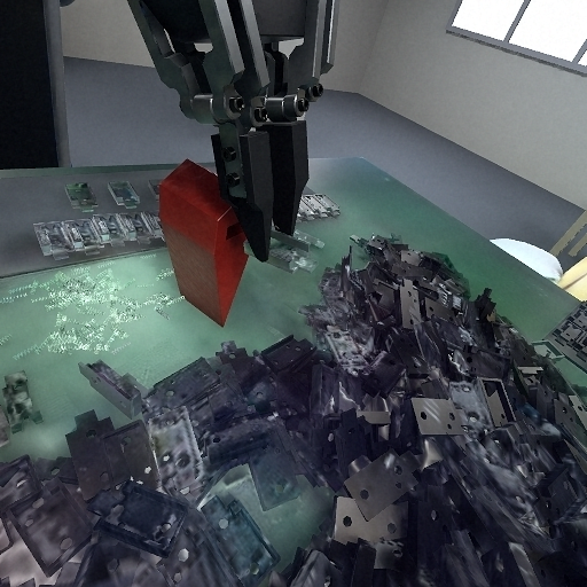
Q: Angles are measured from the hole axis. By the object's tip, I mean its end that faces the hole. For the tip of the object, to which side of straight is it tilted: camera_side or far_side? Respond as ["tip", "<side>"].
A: ["tip", "far_side"]

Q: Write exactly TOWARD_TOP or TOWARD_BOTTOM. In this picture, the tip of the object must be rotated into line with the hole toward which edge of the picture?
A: TOWARD_TOP

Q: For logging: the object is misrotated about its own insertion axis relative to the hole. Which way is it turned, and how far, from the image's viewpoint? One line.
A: counterclockwise 10 degrees

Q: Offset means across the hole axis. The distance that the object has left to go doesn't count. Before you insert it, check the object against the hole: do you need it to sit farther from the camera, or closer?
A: Closer

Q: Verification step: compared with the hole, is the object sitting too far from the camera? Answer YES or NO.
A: YES

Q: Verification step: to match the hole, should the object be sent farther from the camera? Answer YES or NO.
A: NO

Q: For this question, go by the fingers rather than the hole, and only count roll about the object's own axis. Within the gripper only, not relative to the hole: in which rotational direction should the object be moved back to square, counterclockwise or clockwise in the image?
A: Clockwise
